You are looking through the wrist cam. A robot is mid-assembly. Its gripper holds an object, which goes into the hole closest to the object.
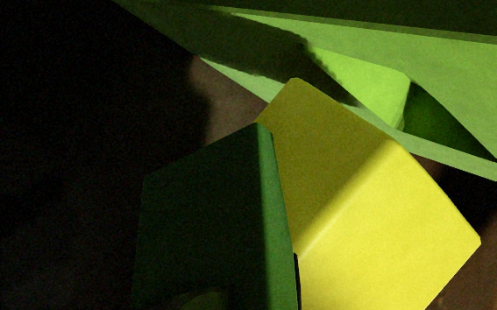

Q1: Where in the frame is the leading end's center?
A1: (393, 158)
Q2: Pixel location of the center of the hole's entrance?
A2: (398, 105)
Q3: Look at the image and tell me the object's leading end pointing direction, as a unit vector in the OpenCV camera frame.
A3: [0.63, -0.78, -0.04]
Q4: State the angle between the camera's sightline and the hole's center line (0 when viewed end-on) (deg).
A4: 77
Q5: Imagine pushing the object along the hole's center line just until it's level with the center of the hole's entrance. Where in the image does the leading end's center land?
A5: (420, 104)
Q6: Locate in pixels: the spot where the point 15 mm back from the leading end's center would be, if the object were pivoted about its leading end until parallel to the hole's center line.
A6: (349, 242)
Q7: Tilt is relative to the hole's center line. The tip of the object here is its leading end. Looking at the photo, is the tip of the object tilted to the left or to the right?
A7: To the right.
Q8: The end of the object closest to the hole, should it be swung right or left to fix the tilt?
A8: It should be swung left.
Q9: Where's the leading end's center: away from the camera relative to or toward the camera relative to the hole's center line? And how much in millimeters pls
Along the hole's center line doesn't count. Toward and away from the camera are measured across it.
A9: 6.3 mm toward
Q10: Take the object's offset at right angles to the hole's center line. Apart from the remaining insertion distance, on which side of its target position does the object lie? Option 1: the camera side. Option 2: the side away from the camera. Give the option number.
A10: 1
